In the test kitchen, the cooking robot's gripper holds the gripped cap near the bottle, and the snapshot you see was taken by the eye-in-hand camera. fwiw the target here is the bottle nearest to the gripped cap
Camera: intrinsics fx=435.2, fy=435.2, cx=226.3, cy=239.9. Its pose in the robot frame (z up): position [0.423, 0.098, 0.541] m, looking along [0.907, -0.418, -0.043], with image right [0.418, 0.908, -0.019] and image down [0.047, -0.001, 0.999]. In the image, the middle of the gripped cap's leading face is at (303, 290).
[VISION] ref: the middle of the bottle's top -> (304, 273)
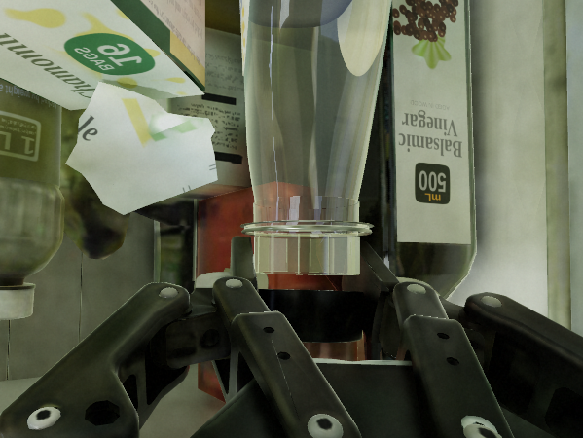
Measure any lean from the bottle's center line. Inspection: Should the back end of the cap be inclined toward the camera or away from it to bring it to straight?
The back end should be inclined 4° away from the camera.
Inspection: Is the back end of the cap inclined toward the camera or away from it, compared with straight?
The back end is inclined 4° toward the camera.
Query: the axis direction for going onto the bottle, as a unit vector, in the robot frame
[0.00, 0.00, -1.00]
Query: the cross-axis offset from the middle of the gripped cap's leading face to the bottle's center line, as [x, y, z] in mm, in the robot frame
[-7.8, 2.4, 0.0]
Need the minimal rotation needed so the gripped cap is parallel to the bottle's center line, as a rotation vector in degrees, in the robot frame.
[1, 4, 0]
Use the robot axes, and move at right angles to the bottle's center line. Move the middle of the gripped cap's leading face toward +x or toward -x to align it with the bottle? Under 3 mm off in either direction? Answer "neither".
-x
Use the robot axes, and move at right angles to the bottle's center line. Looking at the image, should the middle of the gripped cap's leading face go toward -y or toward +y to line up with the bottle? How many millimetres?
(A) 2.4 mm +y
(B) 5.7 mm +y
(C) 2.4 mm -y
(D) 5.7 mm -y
A
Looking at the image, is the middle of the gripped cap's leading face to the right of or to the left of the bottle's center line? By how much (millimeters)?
0.4 mm left
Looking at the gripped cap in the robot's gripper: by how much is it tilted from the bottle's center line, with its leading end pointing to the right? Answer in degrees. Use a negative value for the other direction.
0
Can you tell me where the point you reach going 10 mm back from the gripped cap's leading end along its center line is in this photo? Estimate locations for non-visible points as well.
(303, 319)
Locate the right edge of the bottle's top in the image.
(358, 274)
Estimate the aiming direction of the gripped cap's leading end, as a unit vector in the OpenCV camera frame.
[0.03, -0.99, 0.12]
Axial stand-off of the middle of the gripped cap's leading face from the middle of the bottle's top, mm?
6.3 mm
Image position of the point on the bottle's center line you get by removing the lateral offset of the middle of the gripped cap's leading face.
(304, 291)
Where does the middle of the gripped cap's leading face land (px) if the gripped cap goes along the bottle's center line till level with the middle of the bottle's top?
(303, 272)
